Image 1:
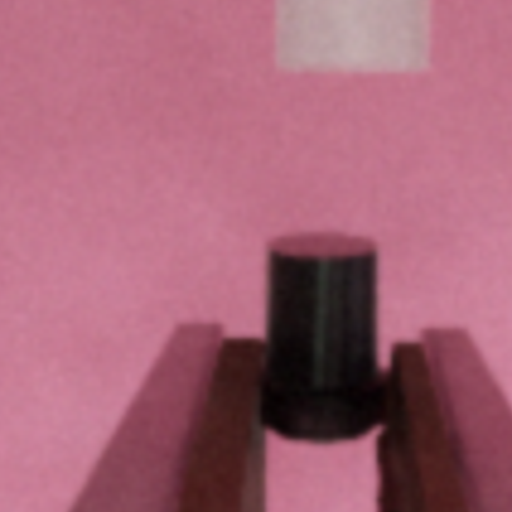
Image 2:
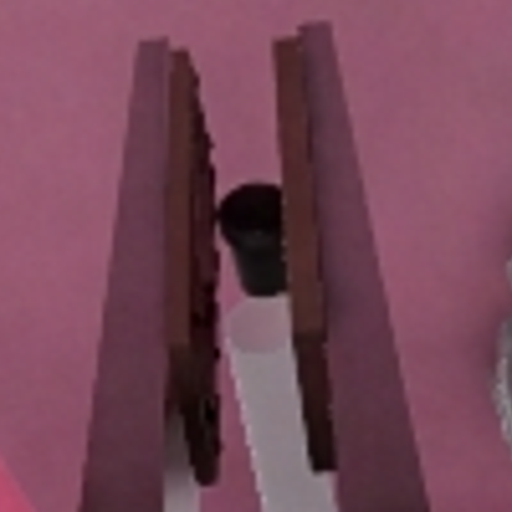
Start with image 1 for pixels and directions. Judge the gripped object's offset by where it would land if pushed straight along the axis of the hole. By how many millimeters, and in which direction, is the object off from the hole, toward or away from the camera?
2.5 mm toward the camera

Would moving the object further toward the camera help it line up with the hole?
No

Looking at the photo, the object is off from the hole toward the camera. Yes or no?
Yes

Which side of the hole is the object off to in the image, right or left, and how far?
Left, 1.8 mm
